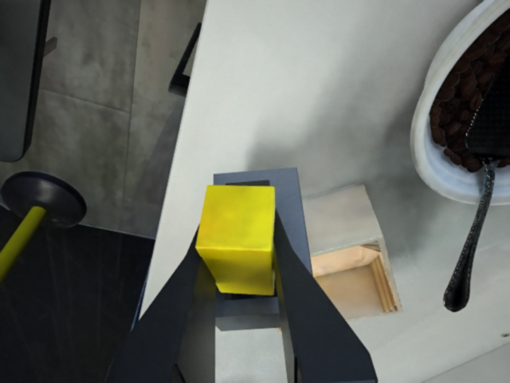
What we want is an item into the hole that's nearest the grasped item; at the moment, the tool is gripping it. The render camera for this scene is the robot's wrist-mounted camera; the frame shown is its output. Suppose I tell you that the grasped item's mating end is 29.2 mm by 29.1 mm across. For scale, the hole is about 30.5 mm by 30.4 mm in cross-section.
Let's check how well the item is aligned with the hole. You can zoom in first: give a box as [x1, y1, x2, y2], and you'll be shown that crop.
[190, 170, 340, 320]
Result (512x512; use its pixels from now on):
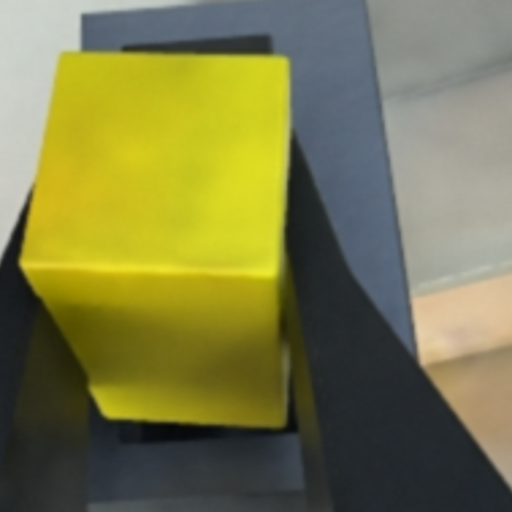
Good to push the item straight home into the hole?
Not yet. Twist the item 7.0° anticlockwise, as seen from its back end. Then push it straight in.
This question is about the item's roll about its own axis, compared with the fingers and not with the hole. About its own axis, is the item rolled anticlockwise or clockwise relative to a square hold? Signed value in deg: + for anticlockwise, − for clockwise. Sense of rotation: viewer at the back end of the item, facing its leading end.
-6.8
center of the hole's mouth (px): (208, 346)
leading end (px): (202, 334)
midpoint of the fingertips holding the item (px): (183, 163)
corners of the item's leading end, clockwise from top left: (126, 248), (294, 255), (286, 430), (103, 419)
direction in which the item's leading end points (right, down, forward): [0.08, 0.55, 0.83]
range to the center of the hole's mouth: 18.7 cm
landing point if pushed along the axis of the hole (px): (205, 348)
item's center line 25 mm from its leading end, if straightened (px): (186, 276)
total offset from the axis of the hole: 0.5 mm
